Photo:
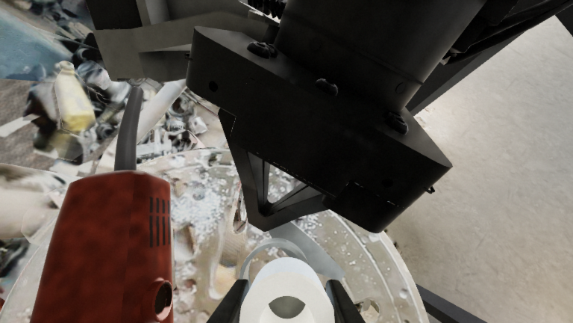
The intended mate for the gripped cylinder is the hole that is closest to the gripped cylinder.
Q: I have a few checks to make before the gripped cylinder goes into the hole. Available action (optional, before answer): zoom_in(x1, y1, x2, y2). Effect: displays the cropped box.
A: zoom_in(200, 173, 350, 323)
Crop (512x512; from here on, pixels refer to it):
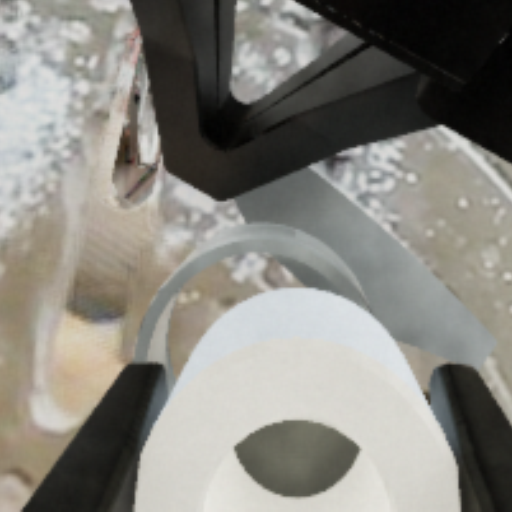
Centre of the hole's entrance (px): [257, 372]
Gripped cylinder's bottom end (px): [297, 416]
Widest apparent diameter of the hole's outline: 248 px
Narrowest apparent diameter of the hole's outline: 224 px
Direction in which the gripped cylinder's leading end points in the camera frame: [0.00, 0.25, 0.97]
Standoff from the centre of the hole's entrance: 9 mm
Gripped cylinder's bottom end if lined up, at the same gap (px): [254, 393]
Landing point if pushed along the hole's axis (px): [296, 394]
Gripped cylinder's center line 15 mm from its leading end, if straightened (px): [297, 462]

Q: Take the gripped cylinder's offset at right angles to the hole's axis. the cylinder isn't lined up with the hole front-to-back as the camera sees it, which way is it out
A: back, away from the camera

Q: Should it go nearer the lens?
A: Yes

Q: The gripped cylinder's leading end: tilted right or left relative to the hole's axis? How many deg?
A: 0.4 deg right
